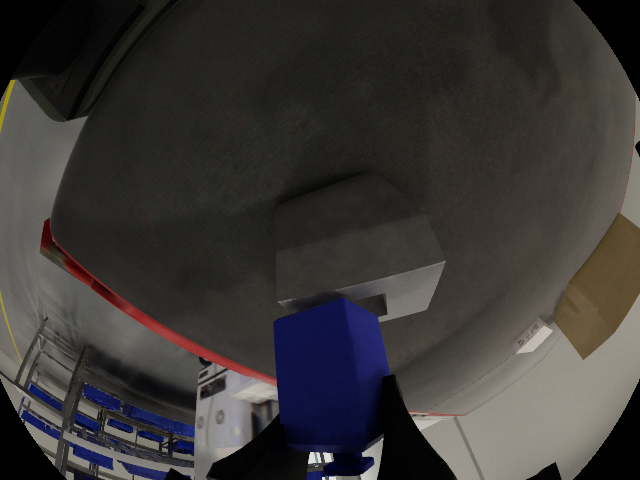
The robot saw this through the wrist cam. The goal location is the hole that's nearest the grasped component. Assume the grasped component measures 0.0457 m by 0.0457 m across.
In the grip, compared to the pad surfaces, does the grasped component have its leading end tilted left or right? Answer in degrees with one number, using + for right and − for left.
-0.2
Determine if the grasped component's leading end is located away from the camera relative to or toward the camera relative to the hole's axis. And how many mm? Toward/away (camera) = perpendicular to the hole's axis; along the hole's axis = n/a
Unclear from this view: somewhere between 26.0 mm toward and 16.0 mm toward. A closer look or another angle would help.
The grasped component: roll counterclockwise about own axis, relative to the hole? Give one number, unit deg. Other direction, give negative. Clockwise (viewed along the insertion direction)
17.6
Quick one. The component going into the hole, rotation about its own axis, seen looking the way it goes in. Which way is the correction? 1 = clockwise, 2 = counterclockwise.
1
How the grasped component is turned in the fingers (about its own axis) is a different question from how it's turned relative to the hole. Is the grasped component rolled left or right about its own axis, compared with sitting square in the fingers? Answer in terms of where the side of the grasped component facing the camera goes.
left
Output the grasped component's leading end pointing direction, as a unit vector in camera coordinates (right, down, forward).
[-0.12, -0.79, 0.60]
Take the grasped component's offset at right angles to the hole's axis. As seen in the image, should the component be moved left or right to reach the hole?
Right
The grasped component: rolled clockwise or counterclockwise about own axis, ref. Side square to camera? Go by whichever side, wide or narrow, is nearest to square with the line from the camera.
counterclockwise
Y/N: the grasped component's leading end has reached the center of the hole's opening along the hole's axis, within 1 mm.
no
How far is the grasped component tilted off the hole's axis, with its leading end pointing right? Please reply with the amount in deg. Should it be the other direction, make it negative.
-0.7
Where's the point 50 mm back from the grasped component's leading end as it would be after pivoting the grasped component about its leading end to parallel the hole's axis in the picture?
(338, 401)
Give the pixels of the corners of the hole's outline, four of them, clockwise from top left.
(306, 310), (385, 292), (387, 314), (326, 327)
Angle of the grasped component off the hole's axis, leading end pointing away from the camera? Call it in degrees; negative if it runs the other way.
1.0
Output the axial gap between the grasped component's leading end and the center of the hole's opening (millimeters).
5.4 mm
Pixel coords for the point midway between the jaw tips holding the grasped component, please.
(347, 393)
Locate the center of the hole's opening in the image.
(351, 313)
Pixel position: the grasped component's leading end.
(327, 316)
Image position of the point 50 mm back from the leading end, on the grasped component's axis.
(339, 401)
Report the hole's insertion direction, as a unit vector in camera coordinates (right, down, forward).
[-0.11, -0.80, 0.58]
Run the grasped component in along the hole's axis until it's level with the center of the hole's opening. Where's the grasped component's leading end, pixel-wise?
(326, 308)
